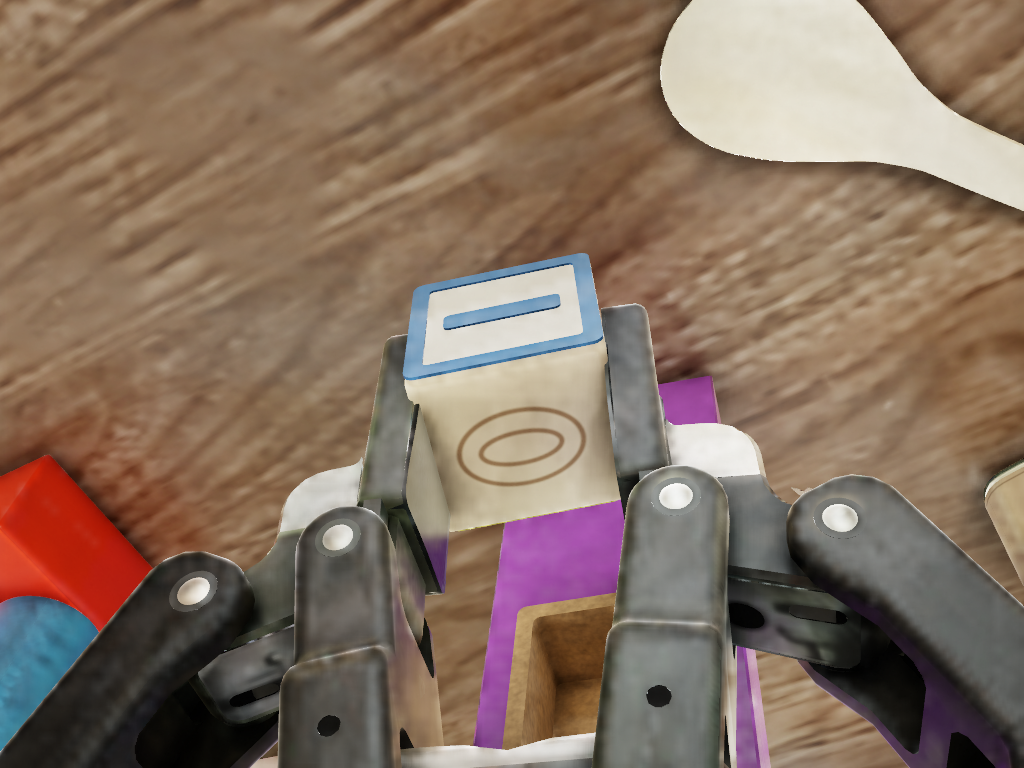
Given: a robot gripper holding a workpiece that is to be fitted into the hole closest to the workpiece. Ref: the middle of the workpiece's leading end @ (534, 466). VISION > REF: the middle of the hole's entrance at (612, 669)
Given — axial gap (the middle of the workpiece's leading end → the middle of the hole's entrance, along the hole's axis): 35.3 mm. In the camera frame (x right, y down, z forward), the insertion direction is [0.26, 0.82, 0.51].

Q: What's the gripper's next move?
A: Swing the workpiece's tail end 3° left, pivoting on its leading end. Roll it 6° clockwise, as seen from its tail end. Move the workpiece 2.6 mm right and 15.0 mm toward the camera. Then slide it straight in.

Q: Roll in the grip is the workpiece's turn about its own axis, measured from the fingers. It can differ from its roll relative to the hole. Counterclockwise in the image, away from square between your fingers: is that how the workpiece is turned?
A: Yes

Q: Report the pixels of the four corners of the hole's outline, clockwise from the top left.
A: (533, 614), (695, 593), (706, 735), (520, 754)

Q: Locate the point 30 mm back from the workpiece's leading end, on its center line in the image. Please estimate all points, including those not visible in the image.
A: (497, 311)

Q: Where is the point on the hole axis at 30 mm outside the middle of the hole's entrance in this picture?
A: (573, 539)

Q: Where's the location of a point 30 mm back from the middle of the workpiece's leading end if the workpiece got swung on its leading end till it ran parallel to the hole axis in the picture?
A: (486, 313)

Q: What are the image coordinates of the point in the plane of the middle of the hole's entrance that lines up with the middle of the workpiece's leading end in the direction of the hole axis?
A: (581, 616)
